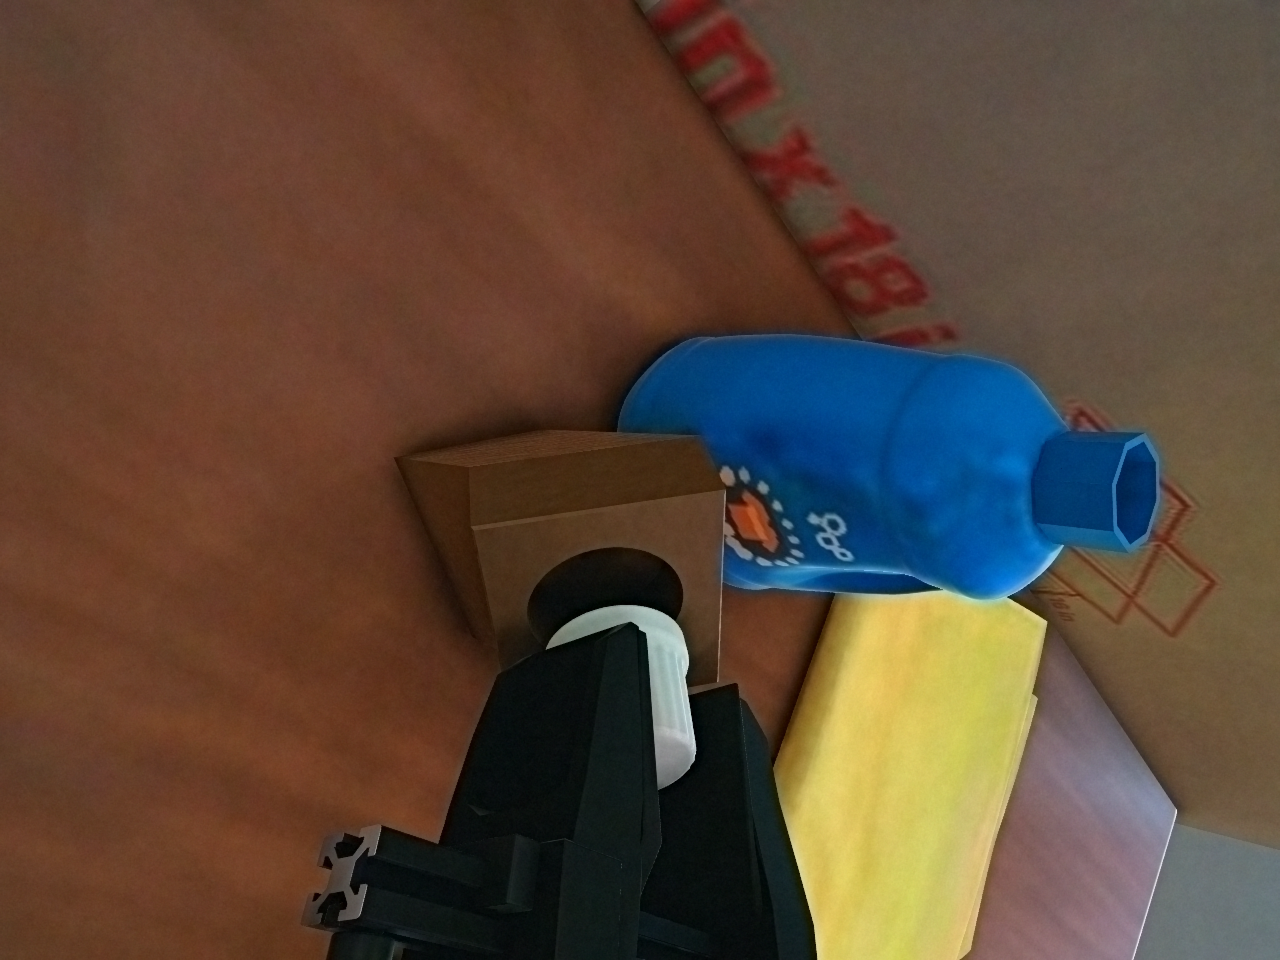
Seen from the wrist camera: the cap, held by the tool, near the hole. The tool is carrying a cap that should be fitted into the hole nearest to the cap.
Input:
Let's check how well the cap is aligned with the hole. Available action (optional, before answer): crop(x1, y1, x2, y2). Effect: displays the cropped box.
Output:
crop(440, 470, 760, 790)
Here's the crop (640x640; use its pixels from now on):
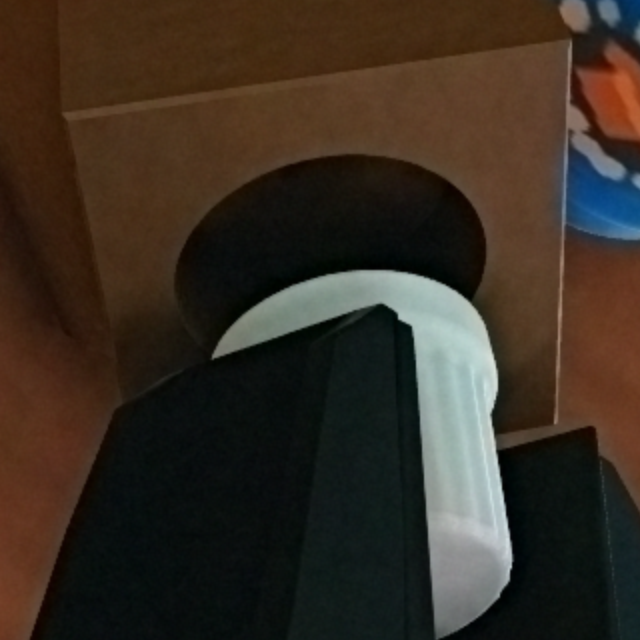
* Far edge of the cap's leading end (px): (365, 437)

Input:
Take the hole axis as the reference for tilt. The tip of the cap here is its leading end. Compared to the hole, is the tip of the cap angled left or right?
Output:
Right.

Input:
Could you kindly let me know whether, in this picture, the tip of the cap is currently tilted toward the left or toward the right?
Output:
The tip is tilted toward the right.

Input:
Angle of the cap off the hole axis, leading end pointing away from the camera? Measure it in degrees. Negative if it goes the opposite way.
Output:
-4

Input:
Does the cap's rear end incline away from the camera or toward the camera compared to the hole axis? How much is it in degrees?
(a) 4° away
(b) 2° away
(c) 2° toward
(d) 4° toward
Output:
a
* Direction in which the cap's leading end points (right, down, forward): [-0.17, -0.65, 0.74]
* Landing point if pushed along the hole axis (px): (340, 320)
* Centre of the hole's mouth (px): (332, 275)
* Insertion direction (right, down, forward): [-0.19, -0.58, 0.79]
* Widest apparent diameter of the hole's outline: 316 px
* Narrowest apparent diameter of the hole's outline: 221 px

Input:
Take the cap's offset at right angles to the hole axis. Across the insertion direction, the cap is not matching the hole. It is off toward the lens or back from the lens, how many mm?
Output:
Back from the lens, 6.2 mm.

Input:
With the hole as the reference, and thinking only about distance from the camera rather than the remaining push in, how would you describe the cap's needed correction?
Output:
Closer to the camera
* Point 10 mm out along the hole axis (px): (350, 357)
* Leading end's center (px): (348, 357)
